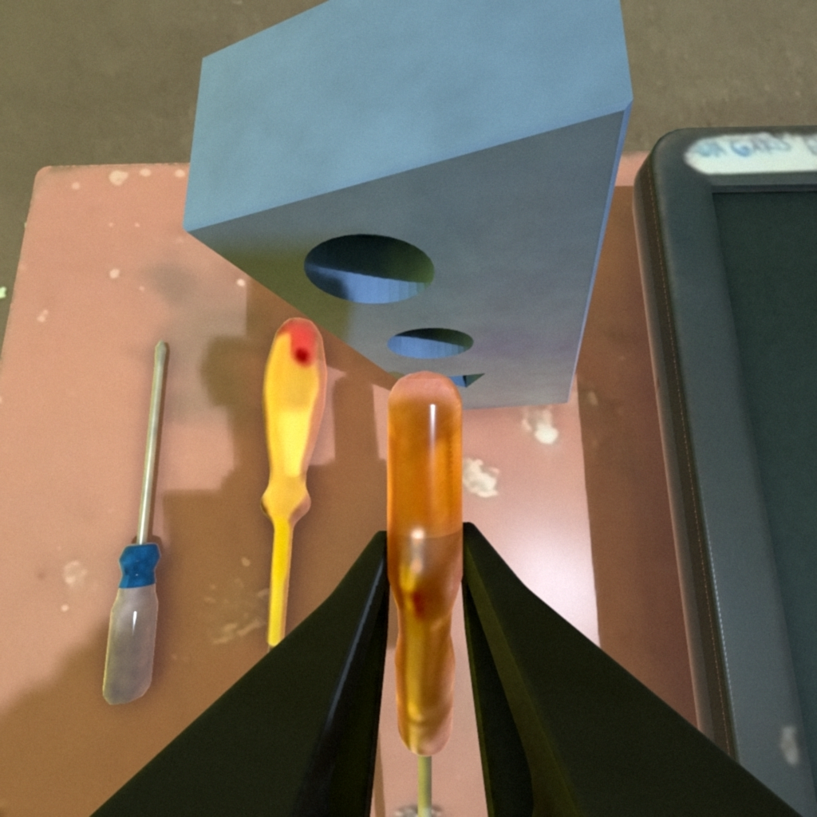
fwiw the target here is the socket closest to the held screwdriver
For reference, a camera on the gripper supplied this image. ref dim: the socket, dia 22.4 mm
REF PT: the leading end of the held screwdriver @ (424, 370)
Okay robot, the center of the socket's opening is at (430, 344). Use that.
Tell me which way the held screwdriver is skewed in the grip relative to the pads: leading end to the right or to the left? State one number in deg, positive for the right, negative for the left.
0

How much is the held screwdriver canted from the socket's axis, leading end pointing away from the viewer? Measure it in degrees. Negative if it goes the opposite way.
-16

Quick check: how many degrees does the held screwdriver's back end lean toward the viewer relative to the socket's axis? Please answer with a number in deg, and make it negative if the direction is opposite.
-16

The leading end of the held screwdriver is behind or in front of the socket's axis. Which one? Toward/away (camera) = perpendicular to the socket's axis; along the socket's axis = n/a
in front

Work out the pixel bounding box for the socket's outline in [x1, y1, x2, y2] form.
[387, 327, 473, 358]

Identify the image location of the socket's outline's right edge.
(473, 343)

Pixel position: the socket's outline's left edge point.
(387, 345)

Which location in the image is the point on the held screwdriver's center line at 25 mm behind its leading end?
(424, 468)

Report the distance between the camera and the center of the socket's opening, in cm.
10.5 cm

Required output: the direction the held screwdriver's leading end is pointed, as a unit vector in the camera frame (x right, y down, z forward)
[0.00, -1.00, -0.08]

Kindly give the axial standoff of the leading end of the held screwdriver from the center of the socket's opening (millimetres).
7.7

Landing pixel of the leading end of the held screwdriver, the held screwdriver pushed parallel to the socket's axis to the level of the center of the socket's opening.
(424, 341)

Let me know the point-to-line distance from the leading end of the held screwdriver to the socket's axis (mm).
2.8
